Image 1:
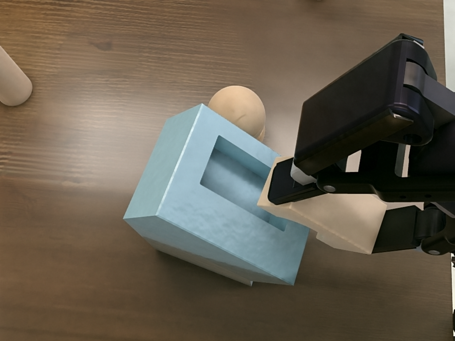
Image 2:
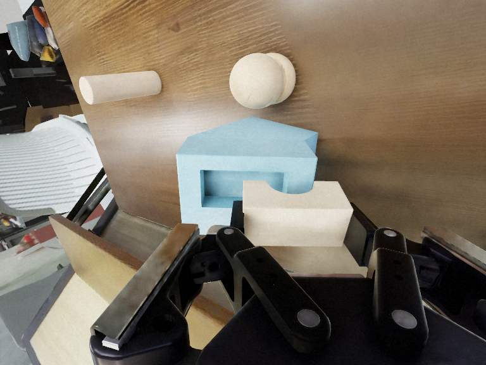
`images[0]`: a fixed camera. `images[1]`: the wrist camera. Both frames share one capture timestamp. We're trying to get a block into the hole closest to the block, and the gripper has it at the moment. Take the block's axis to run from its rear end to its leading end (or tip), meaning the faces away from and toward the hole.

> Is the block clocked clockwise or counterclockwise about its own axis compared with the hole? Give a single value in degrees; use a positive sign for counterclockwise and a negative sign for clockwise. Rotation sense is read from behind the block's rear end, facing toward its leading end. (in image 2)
+1
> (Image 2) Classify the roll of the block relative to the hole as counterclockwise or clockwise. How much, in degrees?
counterclockwise, 1°
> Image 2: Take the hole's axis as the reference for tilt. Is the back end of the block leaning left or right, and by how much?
Left, 2°
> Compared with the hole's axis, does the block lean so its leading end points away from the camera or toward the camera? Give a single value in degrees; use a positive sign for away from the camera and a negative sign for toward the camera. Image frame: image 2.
-7
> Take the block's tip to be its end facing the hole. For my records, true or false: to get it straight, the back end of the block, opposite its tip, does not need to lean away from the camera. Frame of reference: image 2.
True
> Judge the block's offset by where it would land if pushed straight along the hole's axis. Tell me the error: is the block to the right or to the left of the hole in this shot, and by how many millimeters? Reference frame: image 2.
To the right, 29.1 millimeters
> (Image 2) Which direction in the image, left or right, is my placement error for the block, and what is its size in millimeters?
Right, 29.1 mm
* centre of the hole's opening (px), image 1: [252, 184]
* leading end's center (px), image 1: [305, 204]
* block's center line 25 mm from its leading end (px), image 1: [336, 206]
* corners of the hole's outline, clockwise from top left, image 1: [218, 134], [298, 185], [284, 232], [199, 183]
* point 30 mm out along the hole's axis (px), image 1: [287, 179]
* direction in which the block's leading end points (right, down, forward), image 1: [-0.50, 0.01, 0.86]
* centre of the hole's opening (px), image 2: [243, 190]
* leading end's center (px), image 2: [288, 198]
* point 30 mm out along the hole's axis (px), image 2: [244, 213]
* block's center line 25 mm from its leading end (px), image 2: [294, 223]
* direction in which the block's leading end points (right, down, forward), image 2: [0.00, -0.55, 0.84]
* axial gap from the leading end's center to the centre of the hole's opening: 13.0 mm
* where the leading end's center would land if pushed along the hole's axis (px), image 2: [285, 189]
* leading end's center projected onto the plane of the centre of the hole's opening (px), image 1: [290, 205]
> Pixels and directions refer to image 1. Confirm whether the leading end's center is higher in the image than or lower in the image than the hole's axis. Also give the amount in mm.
lower, 14.3 mm
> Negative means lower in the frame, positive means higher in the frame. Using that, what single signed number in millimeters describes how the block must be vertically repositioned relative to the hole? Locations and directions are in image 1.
+14.3 mm
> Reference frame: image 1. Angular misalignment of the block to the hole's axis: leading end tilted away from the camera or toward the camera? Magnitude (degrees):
away, 4°
